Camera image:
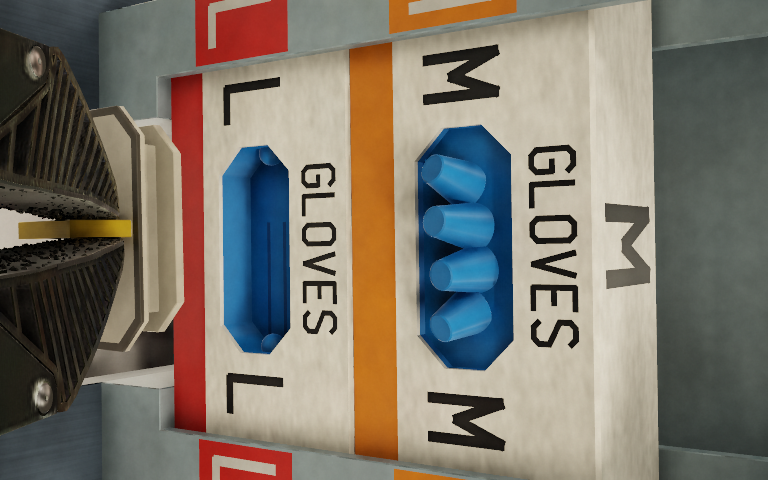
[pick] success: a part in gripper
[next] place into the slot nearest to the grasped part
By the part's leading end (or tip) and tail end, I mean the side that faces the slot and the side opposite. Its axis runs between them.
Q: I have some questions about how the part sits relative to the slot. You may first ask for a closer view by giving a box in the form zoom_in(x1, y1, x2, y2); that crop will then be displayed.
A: zoom_in(30, 0, 430, 400)
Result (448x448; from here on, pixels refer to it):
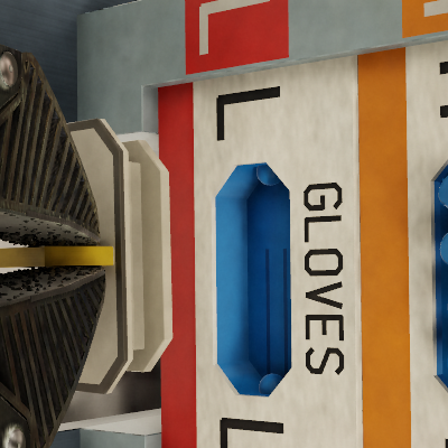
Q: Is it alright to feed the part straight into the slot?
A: No. Tilt the part's tail end 3 degrees toward the camera, pivoting on its leading end. Move the part 5.4 mm down in the image and 1.9 mm toward the camera. Then guide it straight in.
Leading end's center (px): (133, 256)
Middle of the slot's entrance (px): (250, 279)
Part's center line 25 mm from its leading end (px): (32, 257)
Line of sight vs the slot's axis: 42 degrees
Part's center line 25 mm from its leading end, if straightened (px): (36, 255)
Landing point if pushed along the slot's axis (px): (244, 257)
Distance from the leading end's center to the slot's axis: 5.7 mm
